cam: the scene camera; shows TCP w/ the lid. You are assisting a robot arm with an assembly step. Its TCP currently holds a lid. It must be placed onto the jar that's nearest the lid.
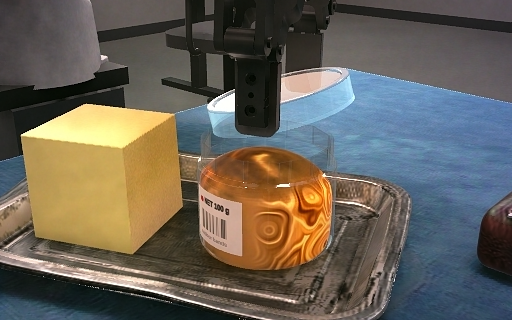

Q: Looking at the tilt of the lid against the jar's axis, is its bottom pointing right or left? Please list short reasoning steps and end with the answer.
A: Bottom at (282, 112)
10 mm back along its center line: (278, 96)
If it were straight, that would be at (283, 95)
The difference has a component of 4.4 px left
At about 1.75 px/mm, that's 4.4 / 1.75 = 2.5 mm
Its rear end leans asin(2.5 / 10) = 14° that way, so its bottom points right
So: right

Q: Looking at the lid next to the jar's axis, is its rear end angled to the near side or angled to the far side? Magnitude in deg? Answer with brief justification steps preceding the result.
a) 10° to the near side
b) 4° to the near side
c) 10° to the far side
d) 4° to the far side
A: If it were straight, the lid would be seen about 73° from end-on
It's seen about 77° from end-on
Its rear end leans 77 - 73 = 4° to the far side, so its bottom points to the near side
So: d

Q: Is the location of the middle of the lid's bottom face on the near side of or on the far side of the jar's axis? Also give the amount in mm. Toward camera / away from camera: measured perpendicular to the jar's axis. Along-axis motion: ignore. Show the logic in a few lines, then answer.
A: Bottom at (282, 112), jar at (267, 139)
Gap along the axis ≈ 17.2 mm
Pushed straight on, it lands at (282, 140)
Its miss has a component of 1.4 px to the near side
Scale that way ≈ 0.57 px/mm
Offset = 1.4 / 0.57 = 2.5 mm
So: 2.5 mm to the near side

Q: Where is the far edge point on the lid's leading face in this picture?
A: (283, 97)

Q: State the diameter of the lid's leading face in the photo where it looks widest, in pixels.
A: 146

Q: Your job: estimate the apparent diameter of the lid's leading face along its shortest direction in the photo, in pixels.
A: 33

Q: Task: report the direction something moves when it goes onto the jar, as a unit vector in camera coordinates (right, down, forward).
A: [0.00, 0.93, 0.37]

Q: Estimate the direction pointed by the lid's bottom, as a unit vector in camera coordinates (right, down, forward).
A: [0.25, 0.93, 0.28]
